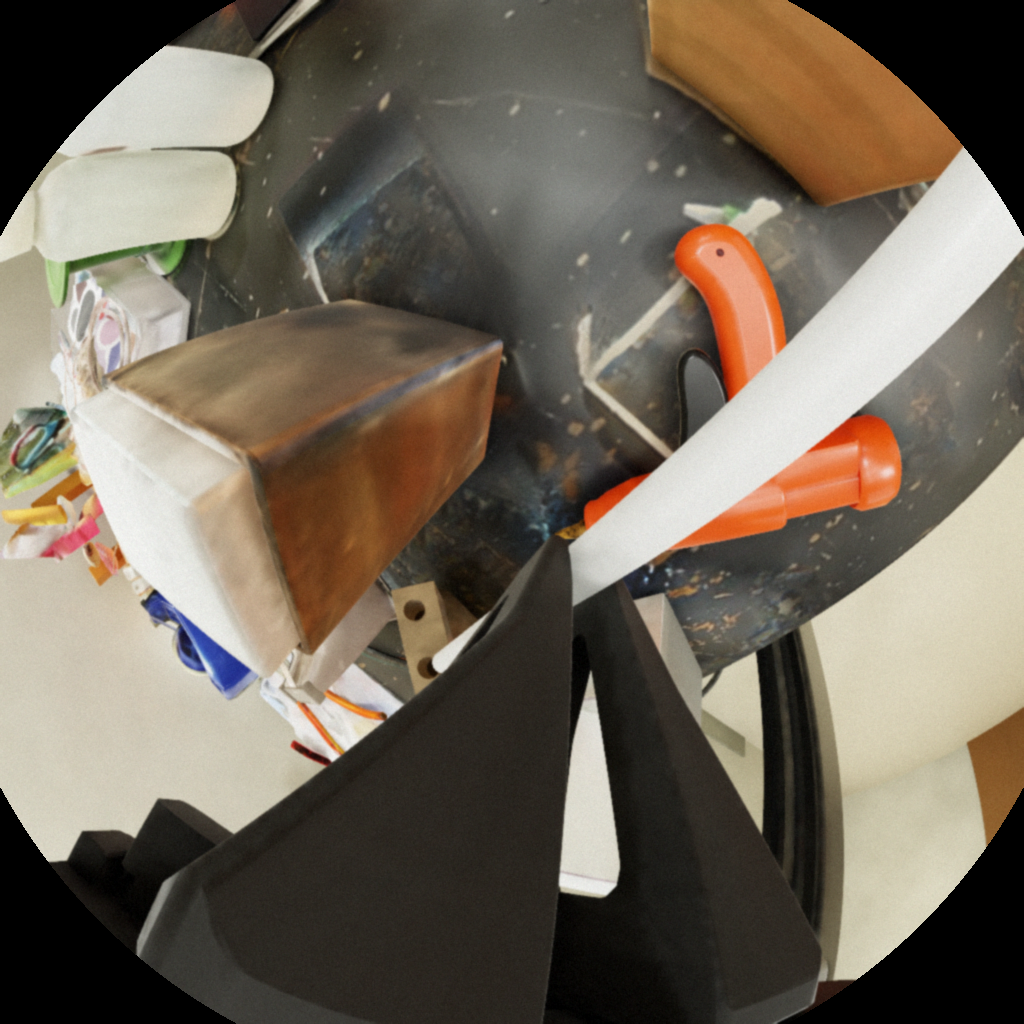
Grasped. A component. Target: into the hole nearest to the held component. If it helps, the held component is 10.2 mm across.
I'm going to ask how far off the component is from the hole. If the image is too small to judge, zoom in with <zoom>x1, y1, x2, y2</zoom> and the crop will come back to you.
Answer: <zoom>390, 610, 490, 710</zoom>
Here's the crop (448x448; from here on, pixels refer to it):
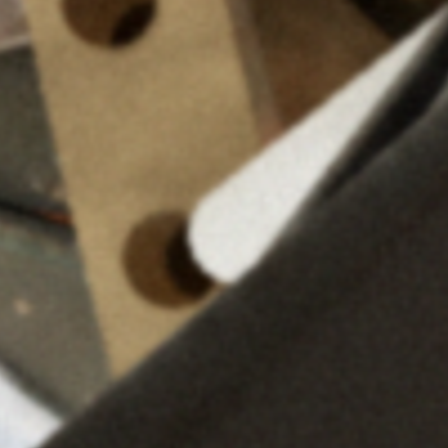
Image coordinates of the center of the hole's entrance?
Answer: (171, 259)
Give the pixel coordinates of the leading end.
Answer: (236, 236)
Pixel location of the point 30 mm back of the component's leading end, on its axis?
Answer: (307, 191)
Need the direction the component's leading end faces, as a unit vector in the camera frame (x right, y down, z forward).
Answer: [-0.37, 0.47, 0.80]
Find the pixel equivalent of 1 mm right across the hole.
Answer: 9.1
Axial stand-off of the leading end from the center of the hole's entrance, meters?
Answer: Can't tell exactly from nearly end-on: probably 0.0080 to 0.0290 m. A look from the side would settle it.
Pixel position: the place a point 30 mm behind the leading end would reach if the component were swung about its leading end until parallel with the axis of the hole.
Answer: (207, 232)
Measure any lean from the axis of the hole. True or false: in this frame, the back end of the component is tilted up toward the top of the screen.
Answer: True
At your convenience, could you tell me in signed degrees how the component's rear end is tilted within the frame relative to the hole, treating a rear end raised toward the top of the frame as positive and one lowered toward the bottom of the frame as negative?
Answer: +8°
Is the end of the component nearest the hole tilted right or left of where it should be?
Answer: left
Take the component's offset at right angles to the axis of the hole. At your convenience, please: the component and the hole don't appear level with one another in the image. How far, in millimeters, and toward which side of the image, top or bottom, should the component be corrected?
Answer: Toward the bottom, 2.9 mm
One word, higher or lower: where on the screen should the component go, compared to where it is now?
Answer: lower
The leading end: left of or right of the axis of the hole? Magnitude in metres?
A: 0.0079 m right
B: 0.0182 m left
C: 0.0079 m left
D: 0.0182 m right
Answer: A
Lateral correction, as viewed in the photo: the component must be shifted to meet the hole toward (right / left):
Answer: Left
